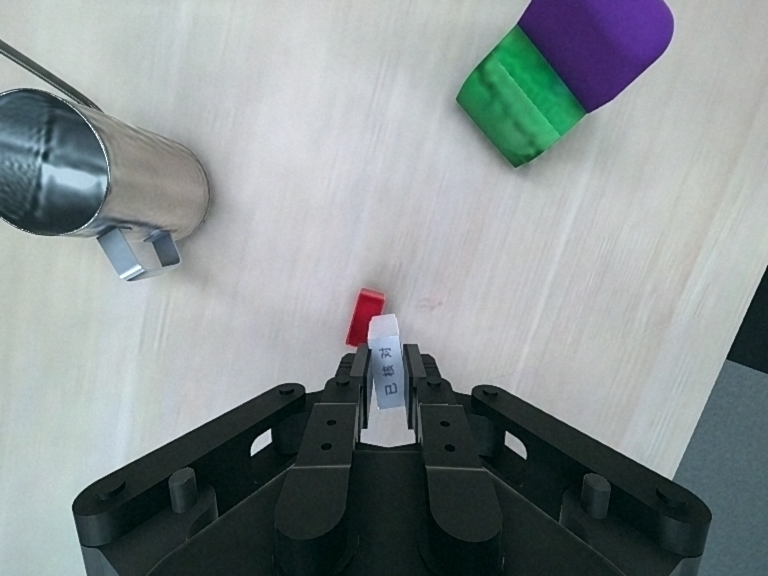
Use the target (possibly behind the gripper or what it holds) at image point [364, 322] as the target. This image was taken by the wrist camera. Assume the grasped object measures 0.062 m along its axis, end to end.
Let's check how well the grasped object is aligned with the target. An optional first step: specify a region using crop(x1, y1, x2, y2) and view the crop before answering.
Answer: crop(300, 260, 460, 420)
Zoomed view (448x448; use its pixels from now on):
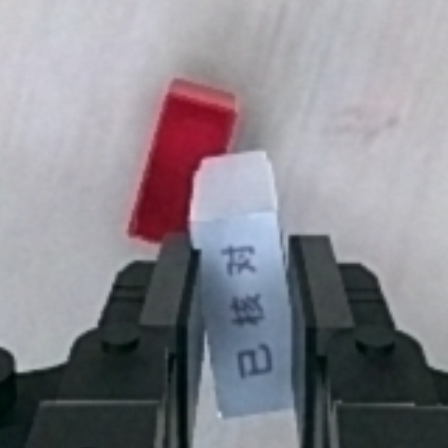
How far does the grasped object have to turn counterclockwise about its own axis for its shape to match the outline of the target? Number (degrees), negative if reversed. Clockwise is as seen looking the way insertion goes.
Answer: -24.8
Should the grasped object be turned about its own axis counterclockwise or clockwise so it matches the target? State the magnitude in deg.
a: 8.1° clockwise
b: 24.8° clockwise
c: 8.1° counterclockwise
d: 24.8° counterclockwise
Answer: b
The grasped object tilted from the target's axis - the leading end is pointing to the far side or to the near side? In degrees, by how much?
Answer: Far side, 5.3°
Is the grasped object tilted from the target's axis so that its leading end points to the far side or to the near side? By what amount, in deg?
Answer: Far side, 5.3°
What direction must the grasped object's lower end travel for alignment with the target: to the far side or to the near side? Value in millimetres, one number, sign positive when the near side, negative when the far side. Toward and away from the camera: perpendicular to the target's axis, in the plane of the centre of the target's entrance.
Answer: 9
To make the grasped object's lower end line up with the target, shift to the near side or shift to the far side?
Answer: Near side
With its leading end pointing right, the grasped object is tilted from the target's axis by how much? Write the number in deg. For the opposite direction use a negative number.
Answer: 0.7
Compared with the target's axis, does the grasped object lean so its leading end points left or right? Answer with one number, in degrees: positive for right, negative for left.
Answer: 0.7
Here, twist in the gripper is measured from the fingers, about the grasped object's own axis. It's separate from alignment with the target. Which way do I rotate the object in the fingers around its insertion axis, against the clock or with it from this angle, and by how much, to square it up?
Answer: With the clock, 9.0°
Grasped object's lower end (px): (244, 227)
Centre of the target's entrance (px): (181, 174)
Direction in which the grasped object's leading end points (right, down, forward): [0.00, -0.07, 1.00]
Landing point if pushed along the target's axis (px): (243, 216)
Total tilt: 5.3°
